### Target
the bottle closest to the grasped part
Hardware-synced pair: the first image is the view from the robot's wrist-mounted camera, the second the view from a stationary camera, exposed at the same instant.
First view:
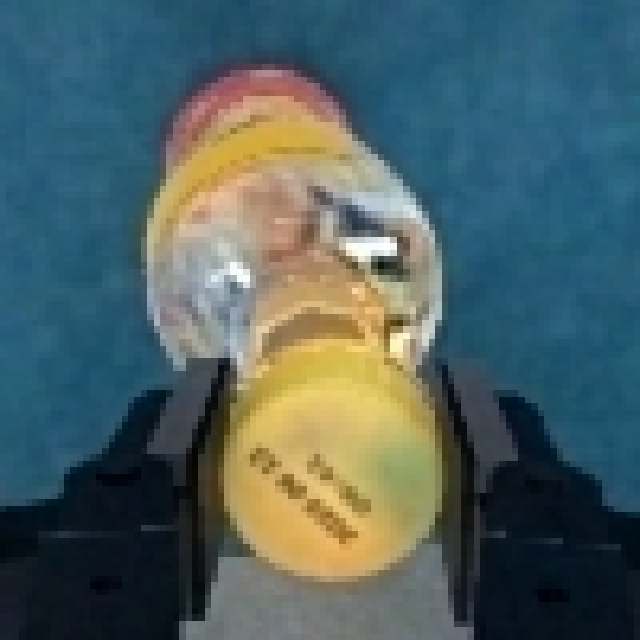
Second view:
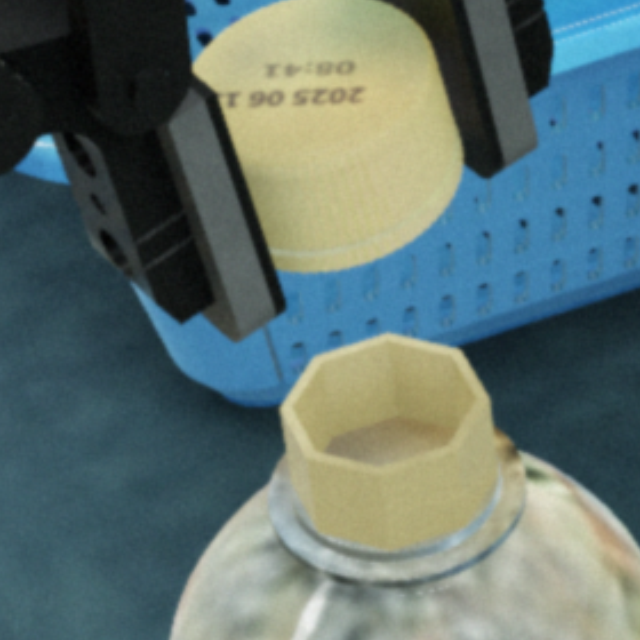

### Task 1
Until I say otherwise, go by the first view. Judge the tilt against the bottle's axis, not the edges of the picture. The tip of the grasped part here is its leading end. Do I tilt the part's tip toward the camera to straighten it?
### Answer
Yes.

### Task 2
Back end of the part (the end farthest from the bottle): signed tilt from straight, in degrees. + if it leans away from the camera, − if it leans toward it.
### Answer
-1.7°

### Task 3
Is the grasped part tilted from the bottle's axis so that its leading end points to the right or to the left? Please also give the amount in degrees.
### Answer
Right, 6.7°

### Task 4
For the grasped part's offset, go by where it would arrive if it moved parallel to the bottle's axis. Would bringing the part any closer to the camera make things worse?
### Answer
Yes

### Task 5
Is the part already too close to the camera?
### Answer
Yes
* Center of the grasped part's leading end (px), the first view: (332, 433)
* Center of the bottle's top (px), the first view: (316, 365)
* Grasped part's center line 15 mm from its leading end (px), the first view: (331, 481)
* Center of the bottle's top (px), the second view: (384, 402)
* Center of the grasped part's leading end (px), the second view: (334, 179)
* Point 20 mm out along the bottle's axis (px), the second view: (367, 279)
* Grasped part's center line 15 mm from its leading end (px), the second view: (307, 87)
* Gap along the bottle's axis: 34 mm
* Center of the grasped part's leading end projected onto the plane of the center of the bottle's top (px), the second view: (365, 394)
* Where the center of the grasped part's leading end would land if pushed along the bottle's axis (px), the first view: (311, 351)

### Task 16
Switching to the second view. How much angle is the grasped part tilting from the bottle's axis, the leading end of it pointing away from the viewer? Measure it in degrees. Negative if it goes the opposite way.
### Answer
3.3

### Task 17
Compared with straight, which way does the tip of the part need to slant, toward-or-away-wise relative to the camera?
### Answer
Toward the camera
